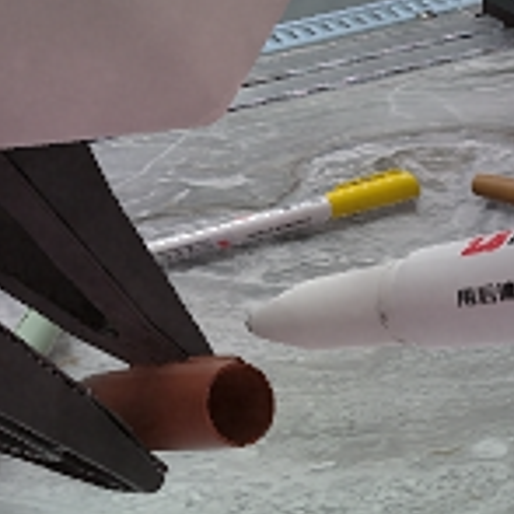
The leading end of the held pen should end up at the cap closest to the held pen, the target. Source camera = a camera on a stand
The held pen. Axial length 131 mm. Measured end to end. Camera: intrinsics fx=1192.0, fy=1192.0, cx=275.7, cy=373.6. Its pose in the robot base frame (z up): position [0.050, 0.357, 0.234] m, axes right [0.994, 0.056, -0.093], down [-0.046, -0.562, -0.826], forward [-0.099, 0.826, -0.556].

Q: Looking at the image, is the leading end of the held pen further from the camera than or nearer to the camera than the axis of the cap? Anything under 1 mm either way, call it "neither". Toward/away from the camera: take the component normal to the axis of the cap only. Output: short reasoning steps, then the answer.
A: Leading end at (250, 324), cap at (240, 404)
Gap along the axis ≈ 7.4 mm
Pushed straight in, it lands at (217, 329)
Its miss has a component of 16.0 px nearer to the camera
Scale that way ≈ 6.81 px/mm
Offset = 16.0 / 6.81 = 2.3 mm
=> Nearer
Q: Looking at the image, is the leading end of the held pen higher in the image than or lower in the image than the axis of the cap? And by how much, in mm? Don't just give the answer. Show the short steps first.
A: Leading end at (250, 324), cap at (240, 404)
Gap along the axis ≈ 7.4 mm
Pushed straight in, it lands at (217, 329)
Its miss has a component of 76.8 px toward the top of the picture
Scale that way ≈ 8.05 px/mm
Offset = 76.8 / 8.05 = 9.5 mm
=> Higher, 9.5 mm
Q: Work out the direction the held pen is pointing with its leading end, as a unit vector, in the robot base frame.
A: [-0.65, 0.62, -0.44]
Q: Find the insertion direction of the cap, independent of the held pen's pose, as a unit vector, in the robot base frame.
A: [-0.65, 0.62, -0.44]
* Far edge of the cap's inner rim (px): (271, 400)
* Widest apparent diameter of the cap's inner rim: 76 px
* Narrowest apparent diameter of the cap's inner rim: 63 px
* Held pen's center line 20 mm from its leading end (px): (356, 309)
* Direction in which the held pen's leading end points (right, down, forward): [-0.57, 0.05, 0.82]
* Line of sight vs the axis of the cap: 33 deg
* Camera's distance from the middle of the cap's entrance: 14.9 cm
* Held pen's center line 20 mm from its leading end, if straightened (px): (354, 309)
